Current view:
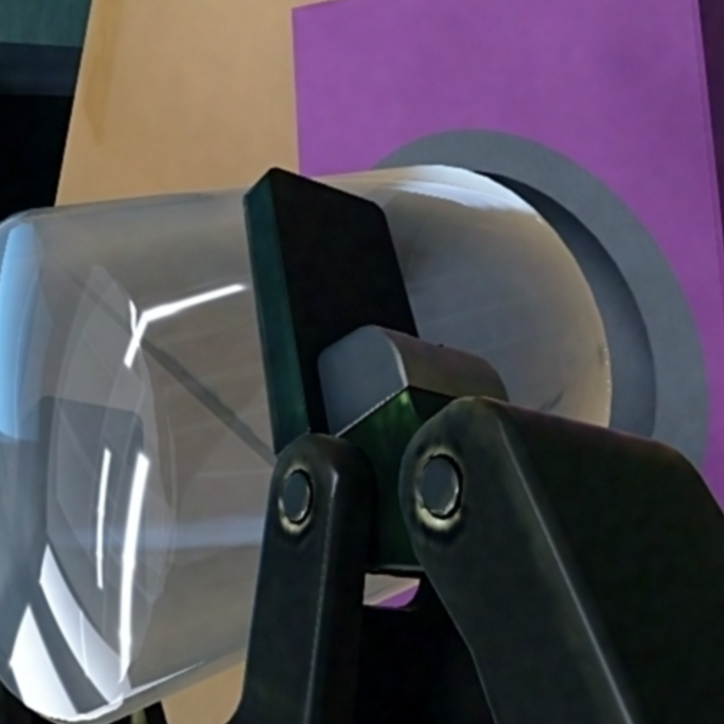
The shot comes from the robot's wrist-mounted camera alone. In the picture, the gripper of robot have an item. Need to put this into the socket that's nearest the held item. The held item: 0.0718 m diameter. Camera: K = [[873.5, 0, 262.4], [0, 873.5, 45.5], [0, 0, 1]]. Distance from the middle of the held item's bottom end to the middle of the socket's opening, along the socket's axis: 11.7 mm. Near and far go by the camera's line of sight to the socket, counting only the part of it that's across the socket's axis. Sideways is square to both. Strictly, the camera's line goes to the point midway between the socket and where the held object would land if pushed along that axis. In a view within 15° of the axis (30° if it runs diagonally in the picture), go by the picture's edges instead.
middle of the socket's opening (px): [477, 348]
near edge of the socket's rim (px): [635, 299]
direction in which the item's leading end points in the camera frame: [0.72, 0.08, 0.69]
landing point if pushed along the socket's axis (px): [471, 334]

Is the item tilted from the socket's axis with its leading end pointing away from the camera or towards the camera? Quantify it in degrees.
0.9 degrees away
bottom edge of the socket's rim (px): [548, 542]
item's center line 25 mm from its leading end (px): [360, 364]
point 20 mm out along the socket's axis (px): [420, 367]
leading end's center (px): [439, 344]
